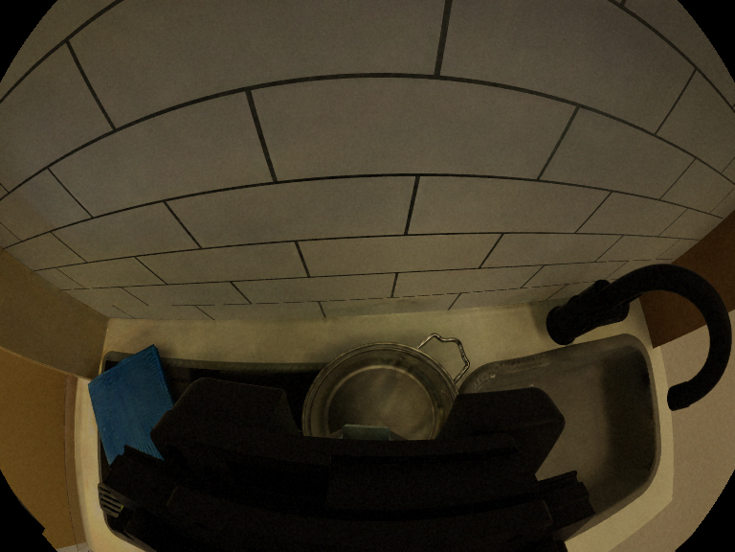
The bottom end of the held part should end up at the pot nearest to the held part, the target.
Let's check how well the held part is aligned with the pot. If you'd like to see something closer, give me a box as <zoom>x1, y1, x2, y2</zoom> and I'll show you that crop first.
<zoom>200, 242, 510, 552</zoom>
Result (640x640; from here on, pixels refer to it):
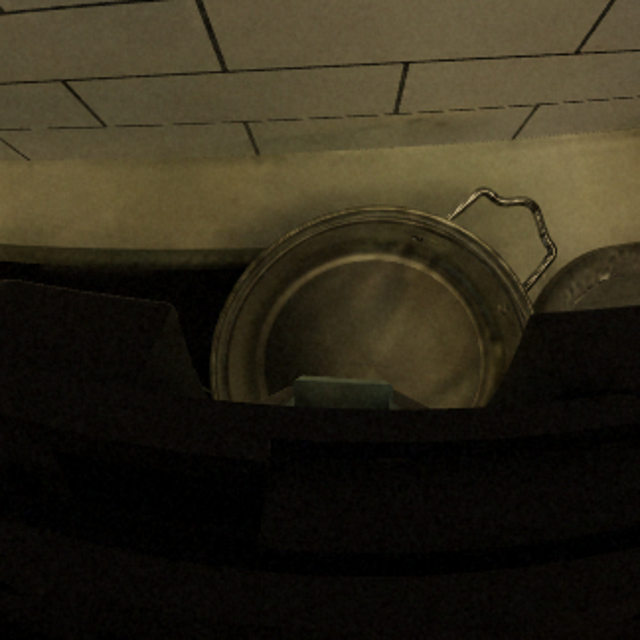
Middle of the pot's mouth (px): [380, 368]
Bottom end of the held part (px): [341, 418]
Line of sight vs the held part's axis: 7 degrees
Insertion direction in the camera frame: [-0.01, 0.45, 0.90]
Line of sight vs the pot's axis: 4 degrees
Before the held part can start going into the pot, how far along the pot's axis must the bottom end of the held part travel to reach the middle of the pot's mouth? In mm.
Hard to tell from nearly end-on: probably 1 to 20 mm. A look from the side would settle it.
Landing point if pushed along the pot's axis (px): [341, 415]
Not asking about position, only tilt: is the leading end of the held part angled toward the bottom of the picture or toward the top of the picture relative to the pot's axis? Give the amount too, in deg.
Can't tell exactly from this view: somewhere between 25 degrees up and 49 degrees down. I'd look again from closer, or from another side.
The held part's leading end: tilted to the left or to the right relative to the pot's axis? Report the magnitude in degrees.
Hard to tell from this view: somewhere between 34 degrees left and 41 degrees right. I'd look again from closer, or from another side.
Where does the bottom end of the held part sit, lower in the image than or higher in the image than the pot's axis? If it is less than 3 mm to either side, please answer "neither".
Lower
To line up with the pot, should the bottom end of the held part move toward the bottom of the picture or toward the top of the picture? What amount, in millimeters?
Up, 14.2 mm
